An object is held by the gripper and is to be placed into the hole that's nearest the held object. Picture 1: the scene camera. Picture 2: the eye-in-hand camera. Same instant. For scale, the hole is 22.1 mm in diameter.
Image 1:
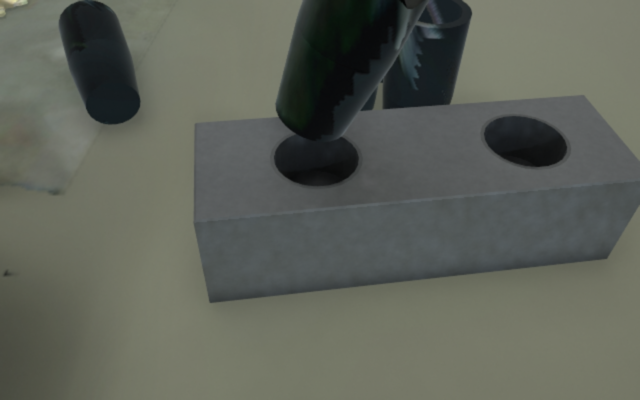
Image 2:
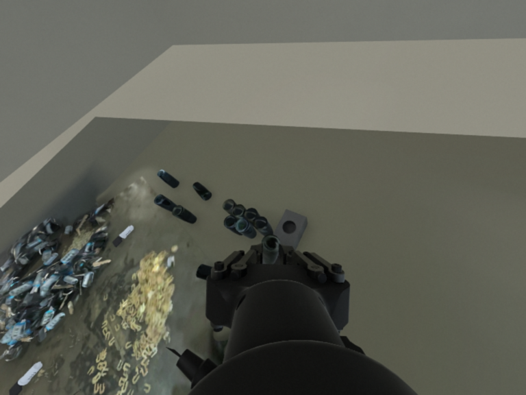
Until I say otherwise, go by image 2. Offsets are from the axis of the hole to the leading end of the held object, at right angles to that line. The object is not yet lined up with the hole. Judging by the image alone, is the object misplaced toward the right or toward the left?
Toward the left
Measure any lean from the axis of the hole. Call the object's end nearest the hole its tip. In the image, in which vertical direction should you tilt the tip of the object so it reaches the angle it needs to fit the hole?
Up
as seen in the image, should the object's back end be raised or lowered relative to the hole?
it should be lowered.
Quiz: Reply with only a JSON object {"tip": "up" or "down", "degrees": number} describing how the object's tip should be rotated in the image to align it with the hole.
{"tip": "up", "degrees": 11}
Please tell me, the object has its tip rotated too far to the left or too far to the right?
Too far to the left.
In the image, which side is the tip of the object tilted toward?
Left
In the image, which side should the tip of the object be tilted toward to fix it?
Right
